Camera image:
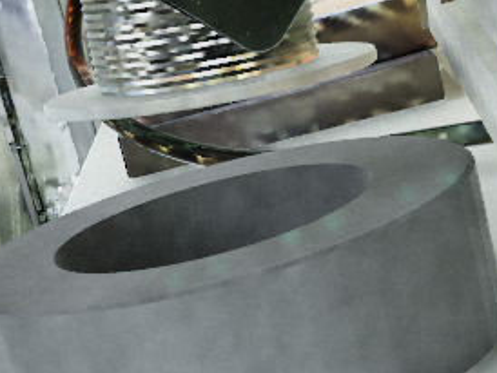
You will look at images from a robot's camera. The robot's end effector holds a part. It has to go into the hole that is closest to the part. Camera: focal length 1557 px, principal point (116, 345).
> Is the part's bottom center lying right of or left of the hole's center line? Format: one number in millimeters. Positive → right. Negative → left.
5
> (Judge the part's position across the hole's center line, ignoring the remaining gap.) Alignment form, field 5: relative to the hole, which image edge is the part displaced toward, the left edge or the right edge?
Right edge
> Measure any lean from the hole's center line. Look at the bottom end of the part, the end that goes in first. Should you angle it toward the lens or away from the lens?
away
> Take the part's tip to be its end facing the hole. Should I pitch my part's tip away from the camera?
Yes.
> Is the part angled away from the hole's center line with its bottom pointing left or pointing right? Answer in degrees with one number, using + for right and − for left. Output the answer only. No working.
-5.1
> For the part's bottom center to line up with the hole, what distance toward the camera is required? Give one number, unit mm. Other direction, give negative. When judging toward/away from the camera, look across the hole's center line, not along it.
-3
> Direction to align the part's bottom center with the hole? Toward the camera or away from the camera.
away
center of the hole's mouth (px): (210, 215)
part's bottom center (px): (209, 87)
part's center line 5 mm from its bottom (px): (204, 54)
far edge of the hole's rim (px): (203, 183)
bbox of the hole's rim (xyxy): [54, 163, 371, 273]
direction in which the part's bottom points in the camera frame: [0.18, 0.95, 0.25]
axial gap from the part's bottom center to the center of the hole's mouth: 20 mm
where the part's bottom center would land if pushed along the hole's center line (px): (241, 211)
